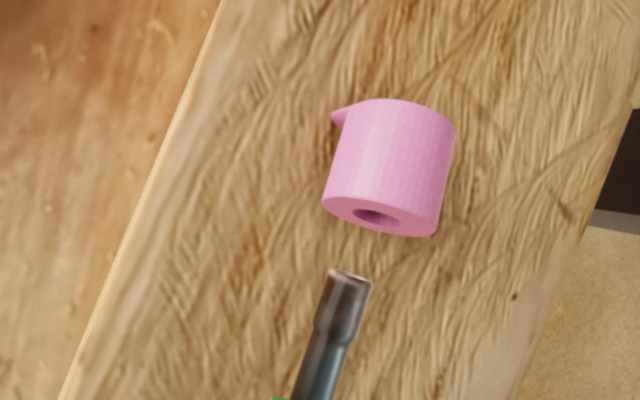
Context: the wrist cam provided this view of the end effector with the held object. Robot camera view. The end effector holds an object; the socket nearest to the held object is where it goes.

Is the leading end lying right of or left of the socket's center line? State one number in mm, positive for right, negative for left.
-2.9

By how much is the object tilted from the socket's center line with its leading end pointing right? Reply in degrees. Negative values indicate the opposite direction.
3

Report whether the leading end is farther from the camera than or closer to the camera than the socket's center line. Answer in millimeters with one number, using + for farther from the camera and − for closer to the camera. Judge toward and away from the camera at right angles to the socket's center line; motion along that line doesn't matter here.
8.1

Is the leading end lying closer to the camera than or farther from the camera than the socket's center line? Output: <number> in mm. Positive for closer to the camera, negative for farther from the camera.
-8.1

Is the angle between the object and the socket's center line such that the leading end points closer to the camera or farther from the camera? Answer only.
closer

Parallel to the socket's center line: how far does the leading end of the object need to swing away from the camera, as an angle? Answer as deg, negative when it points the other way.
10
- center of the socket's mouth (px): (376, 218)
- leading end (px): (351, 275)
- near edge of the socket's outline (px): (378, 212)
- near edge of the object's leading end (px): (350, 277)
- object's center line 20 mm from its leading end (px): (331, 337)
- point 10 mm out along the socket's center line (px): (368, 250)
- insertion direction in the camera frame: [0.28, -0.93, 0.25]
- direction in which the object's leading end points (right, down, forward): [0.32, -0.94, 0.08]
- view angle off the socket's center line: 76°
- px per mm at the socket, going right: 3.3
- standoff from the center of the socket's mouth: 17.7 mm
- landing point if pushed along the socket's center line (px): (366, 221)
